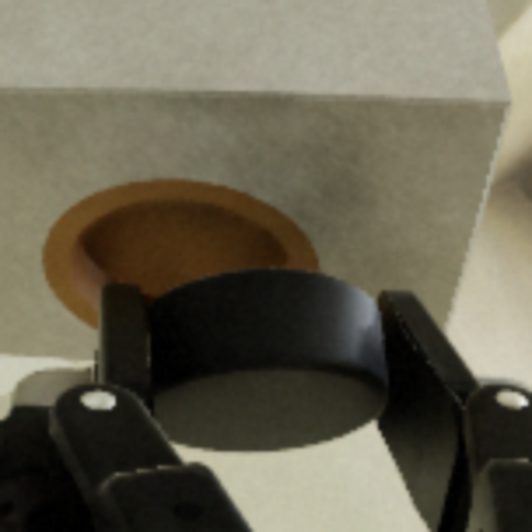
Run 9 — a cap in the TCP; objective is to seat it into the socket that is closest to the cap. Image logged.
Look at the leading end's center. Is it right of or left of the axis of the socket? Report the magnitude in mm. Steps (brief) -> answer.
Leading end at (256, 323), socket at (180, 276)
Gap along the axis ≈ 17.7 mm
Pushed straight in, it lands at (259, 246)
Its miss has a component of 77.2 px right
Scale that way ≈ 5.27 px/mm
Offset = 77.2 / 5.27 = 14.6 mm
Answer: right, 14.6 mm
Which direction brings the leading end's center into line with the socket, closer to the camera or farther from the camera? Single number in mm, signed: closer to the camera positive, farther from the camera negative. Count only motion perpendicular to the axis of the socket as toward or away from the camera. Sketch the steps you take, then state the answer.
Leading end at (256, 323), socket at (180, 276)
Gap along the axis ≈ 17.7 mm
Pushed straight in, it lands at (259, 246)
Its miss has a component of 35.0 px closer to the camera
Scale that way ≈ 3.33 px/mm
Offset = 35.0 / 3.33 = 10.5 mm
Answer: -10.5
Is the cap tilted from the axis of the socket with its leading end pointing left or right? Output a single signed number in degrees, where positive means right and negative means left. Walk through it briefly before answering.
Leading end at (256, 323)
10 mm back along its center line: (259, 376)
If it were straight, that would be at (254, 371)
The difference has a component of 5.6 px right
At about 5.9 px/mm, that's 5.6 / 5.9 = 0.9 mm
Its back end leans asin(0.9 / 10) = 5° that way, so its leading end points left
Answer: -5
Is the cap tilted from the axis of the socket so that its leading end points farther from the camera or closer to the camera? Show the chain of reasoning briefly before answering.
If it were straight, the cap would be seen about 54° from end-on
It's seen about 64° from end-on
Its back end leans 64 - 54 = 10° farther from the camera, so its leading end points closer to the camera
Answer: closer
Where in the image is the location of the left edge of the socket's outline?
(68, 268)
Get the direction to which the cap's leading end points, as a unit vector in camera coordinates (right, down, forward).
[0.02, -0.84, 0.55]
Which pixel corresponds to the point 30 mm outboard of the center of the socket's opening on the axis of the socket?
(166, 409)
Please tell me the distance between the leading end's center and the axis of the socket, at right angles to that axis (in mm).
18.1 mm
